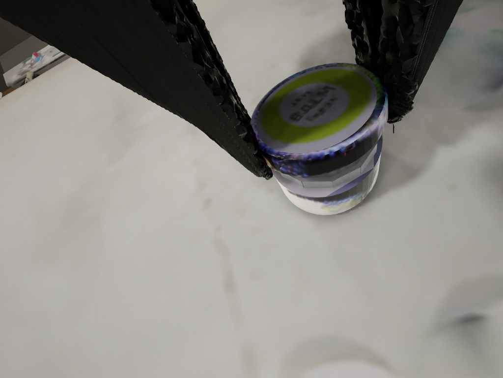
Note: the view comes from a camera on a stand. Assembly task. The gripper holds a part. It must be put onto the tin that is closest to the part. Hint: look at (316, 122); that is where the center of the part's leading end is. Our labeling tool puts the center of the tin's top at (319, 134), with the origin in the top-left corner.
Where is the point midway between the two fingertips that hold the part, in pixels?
(322, 141)

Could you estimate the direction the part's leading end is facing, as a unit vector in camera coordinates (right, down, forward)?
[0.37, 0.56, 0.74]

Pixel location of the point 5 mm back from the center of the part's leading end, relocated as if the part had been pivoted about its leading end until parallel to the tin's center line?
(314, 112)

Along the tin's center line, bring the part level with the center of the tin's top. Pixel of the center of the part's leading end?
(318, 133)

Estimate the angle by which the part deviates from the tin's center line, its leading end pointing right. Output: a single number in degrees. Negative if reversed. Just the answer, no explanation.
2

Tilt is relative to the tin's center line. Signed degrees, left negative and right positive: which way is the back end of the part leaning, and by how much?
-2°

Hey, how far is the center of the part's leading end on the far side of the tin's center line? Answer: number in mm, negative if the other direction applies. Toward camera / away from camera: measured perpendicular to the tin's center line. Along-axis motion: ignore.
0.3

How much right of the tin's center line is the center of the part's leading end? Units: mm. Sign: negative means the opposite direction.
-0.2

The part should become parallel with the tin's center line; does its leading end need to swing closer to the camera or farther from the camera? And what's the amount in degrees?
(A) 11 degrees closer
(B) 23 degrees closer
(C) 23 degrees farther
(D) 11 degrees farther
D

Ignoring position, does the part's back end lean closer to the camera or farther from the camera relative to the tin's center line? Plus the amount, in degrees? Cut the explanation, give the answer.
11 degrees farther
